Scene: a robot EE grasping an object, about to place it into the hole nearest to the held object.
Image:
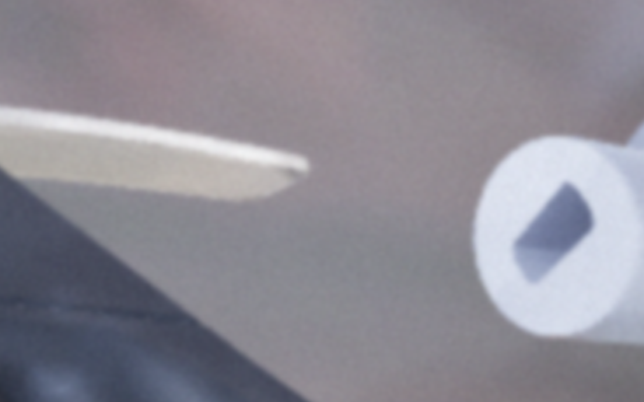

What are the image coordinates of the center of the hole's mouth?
[552, 235]

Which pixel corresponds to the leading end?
[291, 179]

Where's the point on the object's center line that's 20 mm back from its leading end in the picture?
[90, 157]

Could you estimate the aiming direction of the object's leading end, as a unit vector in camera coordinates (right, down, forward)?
[0.74, 0.18, 0.65]

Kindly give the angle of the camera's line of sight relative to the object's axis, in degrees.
45 degrees

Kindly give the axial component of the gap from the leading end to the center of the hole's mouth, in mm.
24.5 mm

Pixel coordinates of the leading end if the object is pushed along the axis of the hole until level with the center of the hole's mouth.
[488, 208]

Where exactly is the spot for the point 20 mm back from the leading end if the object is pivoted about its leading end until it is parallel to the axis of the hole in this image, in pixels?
[90, 150]

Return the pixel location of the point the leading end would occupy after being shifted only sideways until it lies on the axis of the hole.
[354, 208]

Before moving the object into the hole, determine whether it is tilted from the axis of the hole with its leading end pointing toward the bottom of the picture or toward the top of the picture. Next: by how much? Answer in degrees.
Up, 1 degree

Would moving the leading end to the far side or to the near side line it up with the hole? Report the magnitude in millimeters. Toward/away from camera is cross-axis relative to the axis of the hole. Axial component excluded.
Near side, 7.1 mm

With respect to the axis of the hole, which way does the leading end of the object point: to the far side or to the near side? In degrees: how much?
0 degrees

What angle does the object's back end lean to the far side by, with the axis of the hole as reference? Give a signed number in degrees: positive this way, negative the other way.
0
